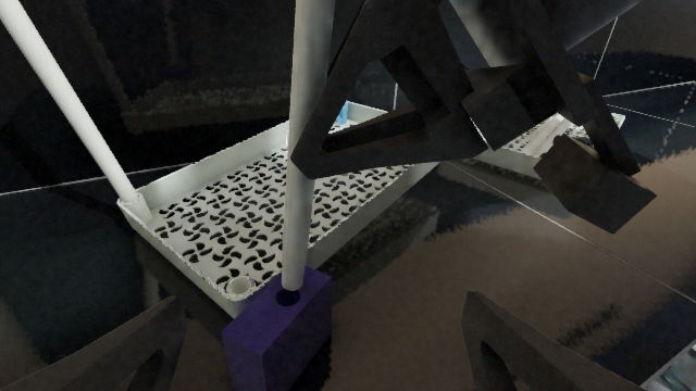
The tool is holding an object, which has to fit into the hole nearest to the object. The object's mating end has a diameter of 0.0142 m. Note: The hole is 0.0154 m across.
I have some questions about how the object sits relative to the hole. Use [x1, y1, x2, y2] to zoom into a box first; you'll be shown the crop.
[210, 220, 320, 330]
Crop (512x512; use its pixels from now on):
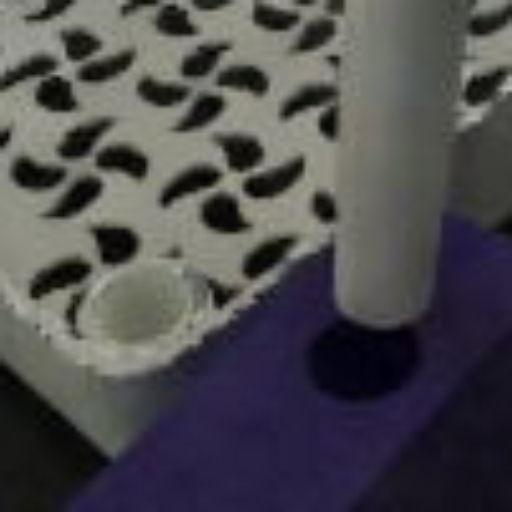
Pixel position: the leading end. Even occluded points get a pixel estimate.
(383, 296)
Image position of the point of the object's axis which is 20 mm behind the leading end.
(392, 179)
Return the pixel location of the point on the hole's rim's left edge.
(303, 362)
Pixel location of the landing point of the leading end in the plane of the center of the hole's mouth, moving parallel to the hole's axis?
(385, 340)
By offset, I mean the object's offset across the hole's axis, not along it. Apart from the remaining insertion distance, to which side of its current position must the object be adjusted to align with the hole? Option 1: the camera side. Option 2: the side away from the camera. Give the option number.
1
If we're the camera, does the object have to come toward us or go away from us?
toward us
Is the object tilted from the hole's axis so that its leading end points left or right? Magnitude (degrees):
left, 6.0 degrees
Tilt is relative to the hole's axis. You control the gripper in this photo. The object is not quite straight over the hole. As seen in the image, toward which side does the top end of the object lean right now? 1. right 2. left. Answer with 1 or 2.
1
